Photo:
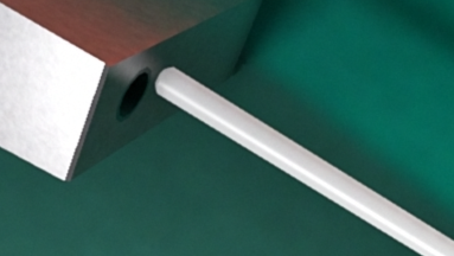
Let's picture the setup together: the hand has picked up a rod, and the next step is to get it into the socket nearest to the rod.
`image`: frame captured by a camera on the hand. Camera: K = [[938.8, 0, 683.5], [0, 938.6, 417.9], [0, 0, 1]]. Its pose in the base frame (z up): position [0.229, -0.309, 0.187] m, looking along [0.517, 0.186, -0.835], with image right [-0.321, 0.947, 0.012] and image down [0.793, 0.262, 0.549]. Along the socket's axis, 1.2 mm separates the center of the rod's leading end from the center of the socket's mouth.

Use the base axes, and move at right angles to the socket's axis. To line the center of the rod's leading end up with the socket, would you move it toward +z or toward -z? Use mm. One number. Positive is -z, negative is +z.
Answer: -4.8
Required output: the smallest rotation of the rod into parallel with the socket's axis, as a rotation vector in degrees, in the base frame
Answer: [-4, 1, 0]
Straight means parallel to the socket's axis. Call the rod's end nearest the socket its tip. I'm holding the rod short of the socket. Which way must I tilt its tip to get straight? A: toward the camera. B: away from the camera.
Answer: A
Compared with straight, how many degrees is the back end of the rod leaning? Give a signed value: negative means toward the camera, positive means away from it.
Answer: -3°
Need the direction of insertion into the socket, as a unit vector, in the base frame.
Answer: [-0.28, -0.96, 0.00]
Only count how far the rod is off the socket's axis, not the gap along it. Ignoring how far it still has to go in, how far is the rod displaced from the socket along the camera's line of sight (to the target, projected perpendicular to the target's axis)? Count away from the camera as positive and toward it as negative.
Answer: +3.3 mm
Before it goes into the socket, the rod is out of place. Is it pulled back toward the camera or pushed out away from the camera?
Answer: Pushed out
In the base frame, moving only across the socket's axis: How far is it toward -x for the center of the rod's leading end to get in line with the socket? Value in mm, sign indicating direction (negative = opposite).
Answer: -2.2
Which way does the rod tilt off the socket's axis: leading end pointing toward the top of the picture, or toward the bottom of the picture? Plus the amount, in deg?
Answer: 1° up
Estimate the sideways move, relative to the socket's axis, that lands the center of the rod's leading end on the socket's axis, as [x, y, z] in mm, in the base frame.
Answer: [2.2, -0.6, 4.8]
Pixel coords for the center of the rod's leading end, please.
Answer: (162, 78)
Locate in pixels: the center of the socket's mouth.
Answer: (133, 94)
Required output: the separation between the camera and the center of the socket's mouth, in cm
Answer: 16.6 cm
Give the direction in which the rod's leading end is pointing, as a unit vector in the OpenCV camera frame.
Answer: [-0.82, -0.50, -0.27]
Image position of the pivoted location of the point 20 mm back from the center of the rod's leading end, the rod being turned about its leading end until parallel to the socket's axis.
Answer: (289, 153)
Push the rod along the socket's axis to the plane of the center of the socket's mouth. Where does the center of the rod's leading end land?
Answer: (154, 73)
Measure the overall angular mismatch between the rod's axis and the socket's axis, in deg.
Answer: 4
